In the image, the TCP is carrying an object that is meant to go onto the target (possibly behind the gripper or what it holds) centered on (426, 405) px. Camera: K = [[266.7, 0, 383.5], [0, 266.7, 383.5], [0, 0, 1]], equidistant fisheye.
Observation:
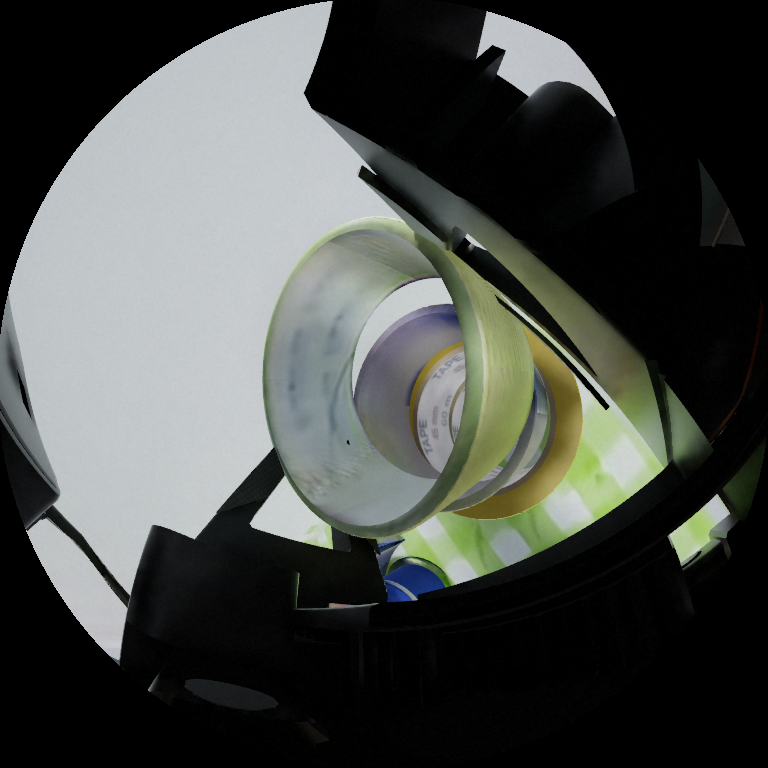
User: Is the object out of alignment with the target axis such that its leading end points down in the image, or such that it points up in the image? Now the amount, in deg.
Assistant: 8° up
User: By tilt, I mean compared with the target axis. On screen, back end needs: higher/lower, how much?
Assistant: Higher, 8°
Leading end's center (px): (420, 378)
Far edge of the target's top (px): (353, 389)
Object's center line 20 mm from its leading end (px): (383, 377)
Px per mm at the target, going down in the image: 2.6
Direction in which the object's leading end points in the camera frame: [0.67, -0.01, 0.74]
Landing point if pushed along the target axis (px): (429, 380)
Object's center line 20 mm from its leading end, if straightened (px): (385, 369)
